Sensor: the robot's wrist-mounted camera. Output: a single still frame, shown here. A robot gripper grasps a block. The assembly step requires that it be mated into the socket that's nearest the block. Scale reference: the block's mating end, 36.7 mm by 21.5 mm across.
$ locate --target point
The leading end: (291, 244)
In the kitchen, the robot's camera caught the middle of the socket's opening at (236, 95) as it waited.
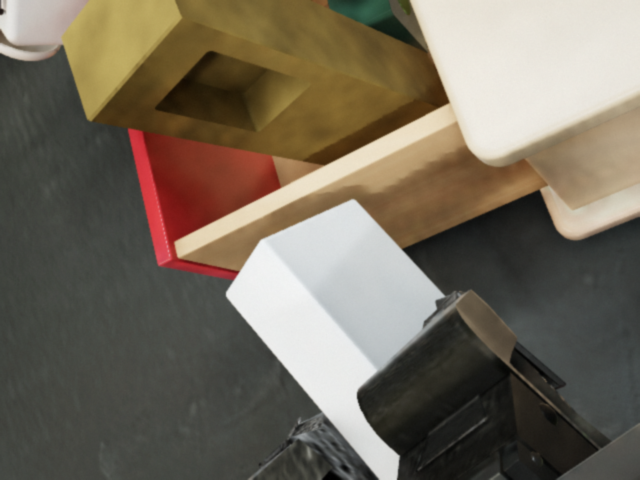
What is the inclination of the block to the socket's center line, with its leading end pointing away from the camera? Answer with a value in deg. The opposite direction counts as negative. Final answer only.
-5
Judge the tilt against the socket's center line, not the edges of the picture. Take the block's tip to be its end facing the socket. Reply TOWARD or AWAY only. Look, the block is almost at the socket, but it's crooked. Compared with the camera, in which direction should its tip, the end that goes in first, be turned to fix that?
AWAY
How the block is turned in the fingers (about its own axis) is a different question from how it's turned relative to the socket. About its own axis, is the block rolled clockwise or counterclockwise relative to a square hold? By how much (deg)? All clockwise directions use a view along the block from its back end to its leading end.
18° counterclockwise
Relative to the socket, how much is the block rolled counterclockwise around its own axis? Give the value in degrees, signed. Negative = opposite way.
+11
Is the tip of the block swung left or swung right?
It's swung left.
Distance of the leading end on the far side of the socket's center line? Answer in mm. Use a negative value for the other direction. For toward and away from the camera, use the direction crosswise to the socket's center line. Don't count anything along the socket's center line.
-3
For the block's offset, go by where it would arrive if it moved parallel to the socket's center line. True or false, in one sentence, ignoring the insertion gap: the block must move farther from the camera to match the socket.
True, it must move farther from the camera.
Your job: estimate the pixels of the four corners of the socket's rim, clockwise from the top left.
(208, 49), (313, 83), (258, 132), (153, 109)
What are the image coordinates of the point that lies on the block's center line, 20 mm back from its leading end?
(344, 304)
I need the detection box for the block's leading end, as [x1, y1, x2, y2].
[222, 196, 354, 295]
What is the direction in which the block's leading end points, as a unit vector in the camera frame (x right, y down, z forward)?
[-0.65, -0.72, 0.24]
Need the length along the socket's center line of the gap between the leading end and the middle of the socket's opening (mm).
47
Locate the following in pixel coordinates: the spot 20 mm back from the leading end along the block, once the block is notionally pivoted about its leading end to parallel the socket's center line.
(320, 317)
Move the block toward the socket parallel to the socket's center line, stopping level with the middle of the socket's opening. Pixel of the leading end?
(228, 91)
